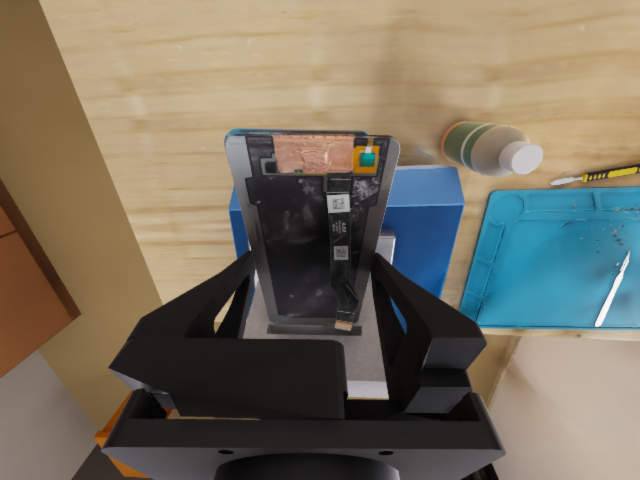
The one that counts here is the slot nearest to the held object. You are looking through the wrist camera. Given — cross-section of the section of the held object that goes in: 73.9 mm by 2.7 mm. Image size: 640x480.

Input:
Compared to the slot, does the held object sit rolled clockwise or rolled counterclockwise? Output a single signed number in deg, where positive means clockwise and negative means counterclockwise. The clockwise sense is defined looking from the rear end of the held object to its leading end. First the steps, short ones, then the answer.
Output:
Across its leading end, its midline runs from (272, 321) to (354, 322)
Matched to the slot, that would run from (272, 319) to (354, 324)
So it's rolled about 2° counterclockwise
Answer: -2
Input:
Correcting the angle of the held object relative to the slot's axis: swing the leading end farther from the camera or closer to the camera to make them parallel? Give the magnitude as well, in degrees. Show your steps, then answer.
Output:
If it were straight, the held object would be seen about 28° from end-on
It's seen about 28° from end-on
Its rear end leans 28 - 28 = 0°
Answer: 0°
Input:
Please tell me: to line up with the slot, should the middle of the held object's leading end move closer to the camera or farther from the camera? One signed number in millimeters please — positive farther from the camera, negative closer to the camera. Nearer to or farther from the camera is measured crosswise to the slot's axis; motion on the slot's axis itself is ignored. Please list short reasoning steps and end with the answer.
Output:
Leading end at (313, 322), slot at (313, 330)
Gap along the axis ≈ 4.7 mm
Pushed straight in, it lands at (313, 324)
Its miss has a component of 5.2 px farther from the camera
Scale that way ≈ 1.11 px/mm
Offset = 5.2 / 1.11 = 4.7 mm
Answer: -4.7
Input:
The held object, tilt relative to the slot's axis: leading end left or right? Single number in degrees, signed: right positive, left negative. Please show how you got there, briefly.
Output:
Leading end at (313, 322)
50 mm back along its center line: (313, 287)
If it were straight, that would be at (308, 287)
The difference has a component of 5.3 px right
At about 1.43 px/mm, that's 5.3 / 1.43 = 3.7 mm
Its rear end leans asin(3.7 / 50) = 4° that way, so its leading end points left
Answer: -4
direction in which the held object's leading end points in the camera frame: [-0.02, 0.71, 0.70]
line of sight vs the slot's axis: 26°
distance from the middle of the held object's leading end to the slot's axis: 4.7 mm
